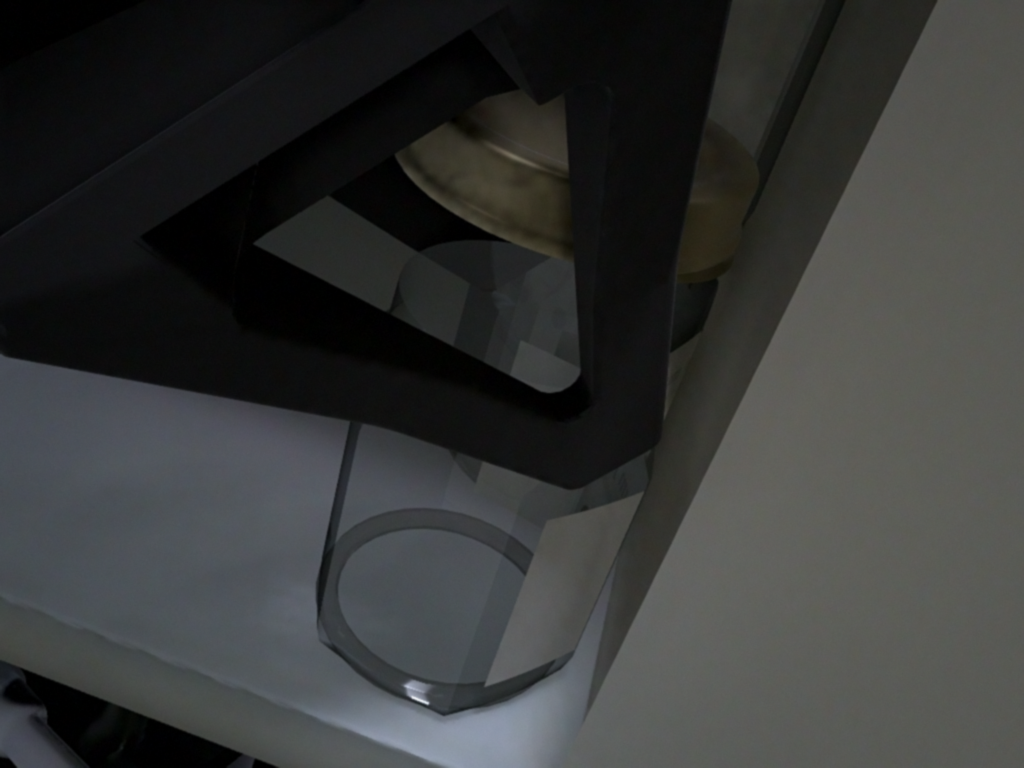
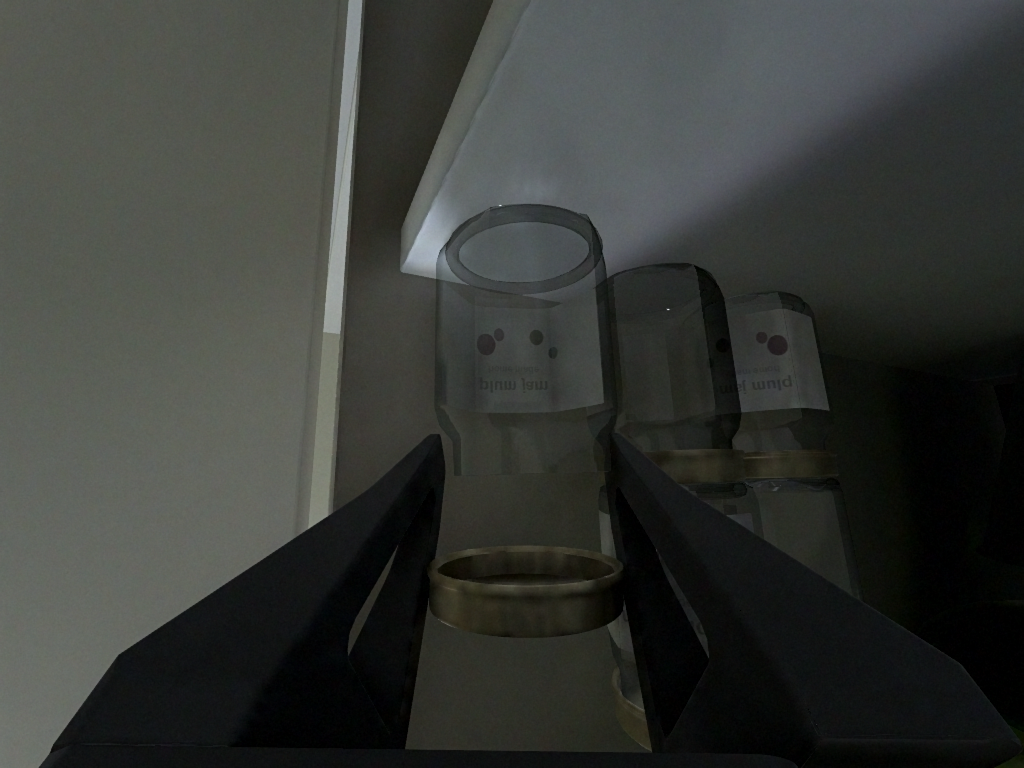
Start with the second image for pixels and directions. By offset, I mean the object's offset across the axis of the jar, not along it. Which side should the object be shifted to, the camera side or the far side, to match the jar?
The far side, 2 mm.
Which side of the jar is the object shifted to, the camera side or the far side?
The camera side, 2 mm.
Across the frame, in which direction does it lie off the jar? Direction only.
left
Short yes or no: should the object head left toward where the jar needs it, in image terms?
No
